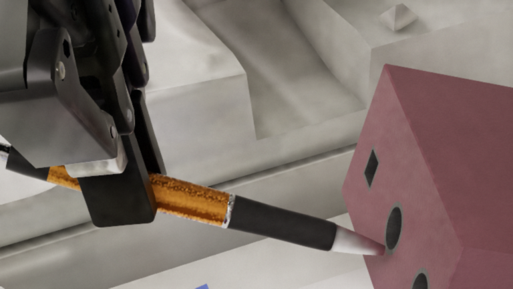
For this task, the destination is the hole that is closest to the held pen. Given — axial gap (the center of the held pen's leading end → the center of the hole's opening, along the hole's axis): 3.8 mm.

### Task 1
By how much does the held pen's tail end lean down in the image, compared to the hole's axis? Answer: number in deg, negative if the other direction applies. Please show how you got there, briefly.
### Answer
Leading end at [384, 250]
50 mm back along its center line: [242, 214]
If it were straight, that would be at [244, 228]
The difference has a component of 13.7 px up in the image
At about 2.98 px/mm, that's 13.7 / 2.98 = 4.6 mm
Its tail end leans asin(4.6 / 50) = 5° that way, so its leading end points down in the image
=> -5
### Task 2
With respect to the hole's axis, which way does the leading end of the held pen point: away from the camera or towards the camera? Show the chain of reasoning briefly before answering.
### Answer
If it were straight, the held pen would be seen about 71° from end-on
It's seen about 80° from end-on
Its tail end leans 80 - 71 = 9° away from the camera, so its leading end points towards the camera
=> Towards
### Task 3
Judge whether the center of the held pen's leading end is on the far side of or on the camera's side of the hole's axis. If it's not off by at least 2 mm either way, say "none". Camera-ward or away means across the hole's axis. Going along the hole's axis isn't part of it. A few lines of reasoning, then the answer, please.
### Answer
Leading end at [384, 250], hole at [393, 228]
Gap along the axis ≈ 3.8 mm
Pushed straight in, it lands at [394, 252]
Its miss has a component of 4.6 px towards the camera
Scale that way ≈ 0.97 px/mm
Offset = 4.6 / 0.97 = 4.7 mm
=> Camera's side
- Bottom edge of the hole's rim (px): [390, 249]
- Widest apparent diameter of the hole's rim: 43 px
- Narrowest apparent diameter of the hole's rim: 14 px
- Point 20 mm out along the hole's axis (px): [339, 219]
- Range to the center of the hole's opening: 59.3 cm
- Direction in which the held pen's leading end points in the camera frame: [0.96, 0.25, 0.09]
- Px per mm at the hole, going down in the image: 2.9
